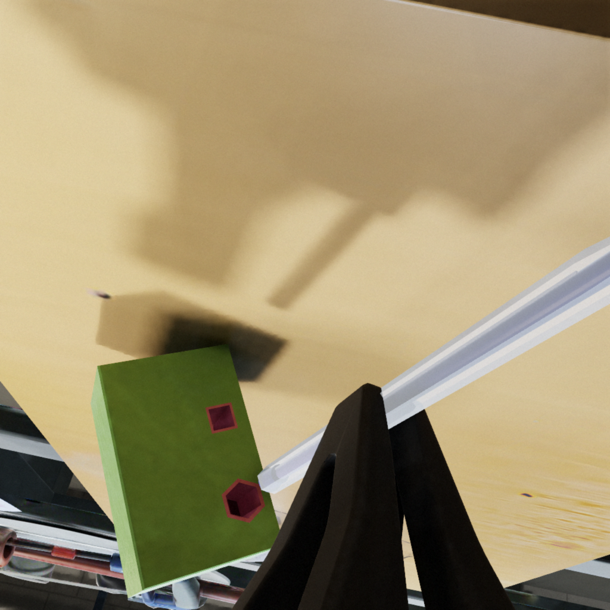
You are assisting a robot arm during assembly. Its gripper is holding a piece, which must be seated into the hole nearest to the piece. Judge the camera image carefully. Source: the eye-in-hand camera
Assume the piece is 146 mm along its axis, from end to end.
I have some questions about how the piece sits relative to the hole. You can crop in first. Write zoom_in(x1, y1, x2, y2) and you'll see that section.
zoom_in(200, 440, 320, 560)
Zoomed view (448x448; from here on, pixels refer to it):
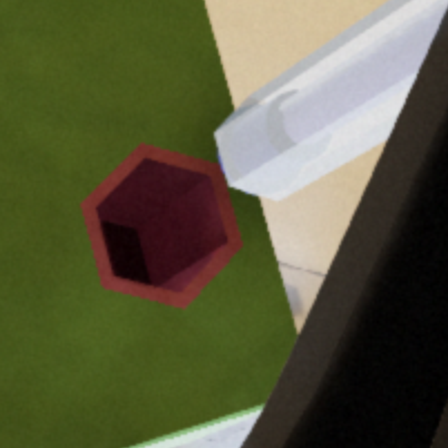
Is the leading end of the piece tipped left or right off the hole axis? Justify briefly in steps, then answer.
Leading end at [257, 158]
30 mm back along its center line: [416, 58]
If it were straight, that would be at [386, 66]
The difference has a component of 31.4 px right
At about 14.12 px/mm, that's 31.4 / 14.12 = 2.2 mm
Its back end leans asin(2.2 / 30) = 4° that way, so its leading end points left
So: left
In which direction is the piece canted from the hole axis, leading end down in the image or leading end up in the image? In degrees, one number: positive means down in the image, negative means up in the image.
+1
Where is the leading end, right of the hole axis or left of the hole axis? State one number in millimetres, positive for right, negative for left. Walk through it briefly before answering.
Leading end at [257, 158], hole at [162, 224]
Gap along the axis ≈ 21.5 mm
Pushed straight in, it lands at [184, 209]
Its miss has a component of 21.5 px right
Scale that way ≈ 11.51 px/mm
Offset = 21.5 / 11.51 = 1.9 mm
So: +1.9
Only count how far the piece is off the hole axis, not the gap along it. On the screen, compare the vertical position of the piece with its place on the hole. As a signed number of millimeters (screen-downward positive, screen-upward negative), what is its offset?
-1.3 mm
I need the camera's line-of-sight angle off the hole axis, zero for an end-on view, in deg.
18°
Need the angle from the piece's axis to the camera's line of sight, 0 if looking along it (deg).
24°
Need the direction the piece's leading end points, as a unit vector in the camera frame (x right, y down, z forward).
[-0.40, 0.44, 0.80]
